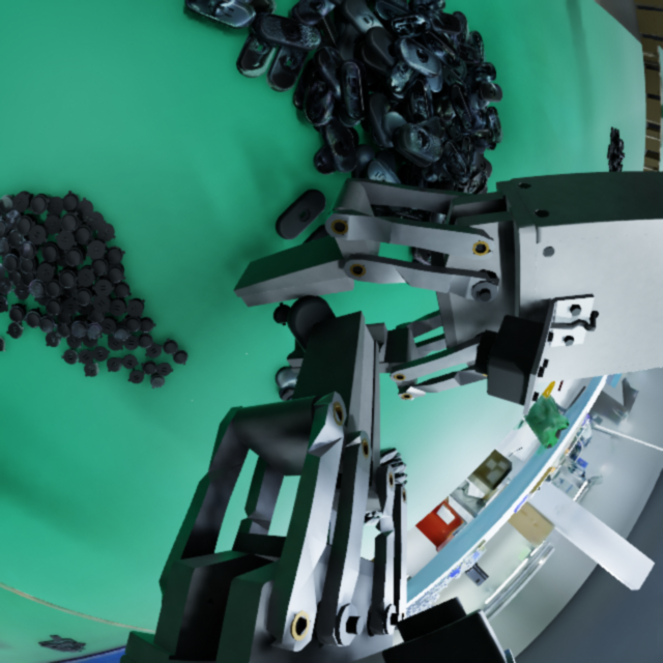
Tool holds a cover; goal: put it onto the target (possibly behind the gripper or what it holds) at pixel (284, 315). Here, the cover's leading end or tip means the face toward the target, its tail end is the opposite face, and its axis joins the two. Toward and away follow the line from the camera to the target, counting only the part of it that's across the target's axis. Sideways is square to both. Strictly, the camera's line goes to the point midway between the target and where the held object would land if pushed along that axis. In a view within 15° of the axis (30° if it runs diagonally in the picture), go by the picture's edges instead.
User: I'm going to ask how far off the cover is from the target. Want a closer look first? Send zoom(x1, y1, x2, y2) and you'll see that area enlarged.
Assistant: zoom(250, 260, 370, 380)
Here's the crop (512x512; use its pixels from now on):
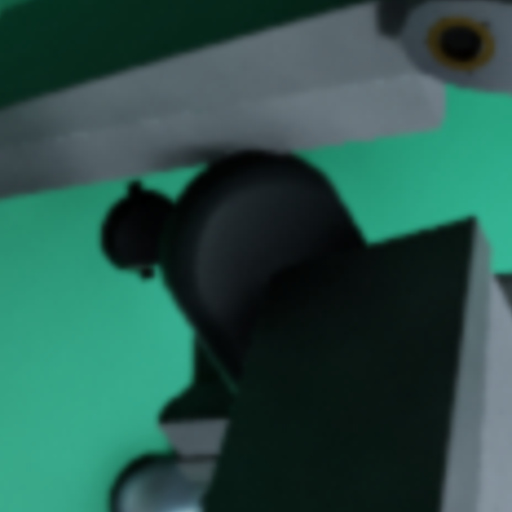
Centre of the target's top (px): (147, 237)
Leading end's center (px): (299, 322)
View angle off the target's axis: 35 degrees
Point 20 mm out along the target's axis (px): (219, 302)
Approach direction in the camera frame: [-0.54, -0.42, 0.73]
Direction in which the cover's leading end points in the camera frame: [-0.49, -0.38, 0.78]
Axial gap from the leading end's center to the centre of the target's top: 34.8 mm
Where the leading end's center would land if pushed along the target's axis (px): (161, 205)

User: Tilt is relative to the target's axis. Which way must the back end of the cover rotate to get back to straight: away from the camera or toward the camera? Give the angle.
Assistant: Away from the camera, 5°

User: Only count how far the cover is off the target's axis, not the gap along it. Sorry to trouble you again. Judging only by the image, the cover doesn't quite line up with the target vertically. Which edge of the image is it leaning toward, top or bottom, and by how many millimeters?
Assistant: Top, 4.3 mm

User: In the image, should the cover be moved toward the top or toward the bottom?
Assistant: Bottom
